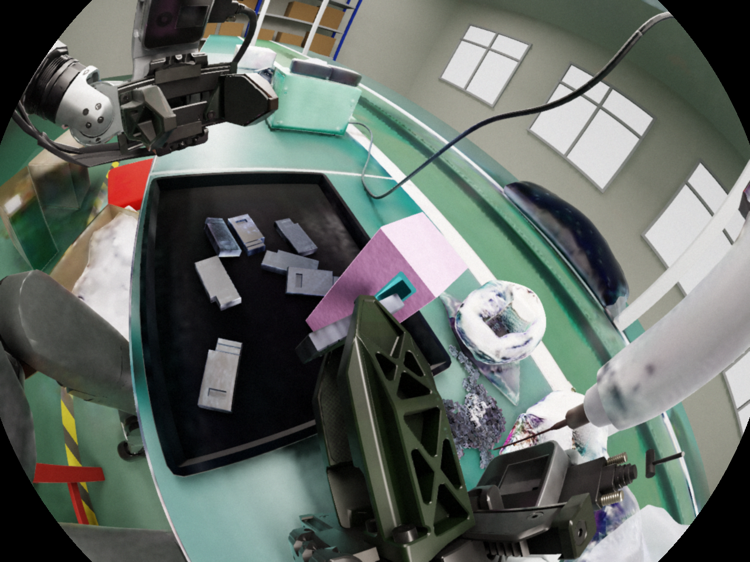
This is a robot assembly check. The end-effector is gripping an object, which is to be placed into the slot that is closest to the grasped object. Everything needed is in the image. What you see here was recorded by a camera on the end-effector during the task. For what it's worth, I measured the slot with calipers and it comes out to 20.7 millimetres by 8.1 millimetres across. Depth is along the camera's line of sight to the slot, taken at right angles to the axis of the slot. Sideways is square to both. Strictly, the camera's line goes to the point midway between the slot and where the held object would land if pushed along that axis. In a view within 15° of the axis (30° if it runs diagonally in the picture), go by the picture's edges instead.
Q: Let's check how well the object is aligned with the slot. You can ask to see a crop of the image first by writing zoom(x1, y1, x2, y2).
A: zoom(290, 230, 500, 440)
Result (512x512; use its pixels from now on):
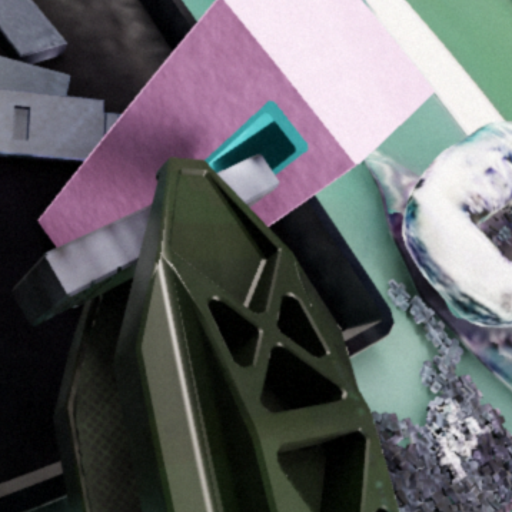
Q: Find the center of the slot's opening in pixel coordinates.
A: [247, 160]
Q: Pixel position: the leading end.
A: [238, 193]
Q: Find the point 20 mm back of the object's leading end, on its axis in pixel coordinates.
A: [151, 238]
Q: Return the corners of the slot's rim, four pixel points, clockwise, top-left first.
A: [203, 168], [266, 110], [297, 150], [230, 203]
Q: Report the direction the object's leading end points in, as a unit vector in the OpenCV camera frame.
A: [0.68, -0.27, 0.69]
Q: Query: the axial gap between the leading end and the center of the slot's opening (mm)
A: 5
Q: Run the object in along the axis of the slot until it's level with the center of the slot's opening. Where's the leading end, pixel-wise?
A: [254, 181]
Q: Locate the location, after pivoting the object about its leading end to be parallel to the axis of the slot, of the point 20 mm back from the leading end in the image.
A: [160, 251]
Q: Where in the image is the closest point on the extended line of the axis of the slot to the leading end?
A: [230, 171]
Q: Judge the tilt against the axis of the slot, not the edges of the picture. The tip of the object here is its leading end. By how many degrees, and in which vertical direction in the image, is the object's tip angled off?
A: 7° down
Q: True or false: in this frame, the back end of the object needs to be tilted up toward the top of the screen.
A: False
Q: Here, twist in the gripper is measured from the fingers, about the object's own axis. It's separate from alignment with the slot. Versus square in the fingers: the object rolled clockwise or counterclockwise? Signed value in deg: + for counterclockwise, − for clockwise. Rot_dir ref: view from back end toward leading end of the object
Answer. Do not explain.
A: -5
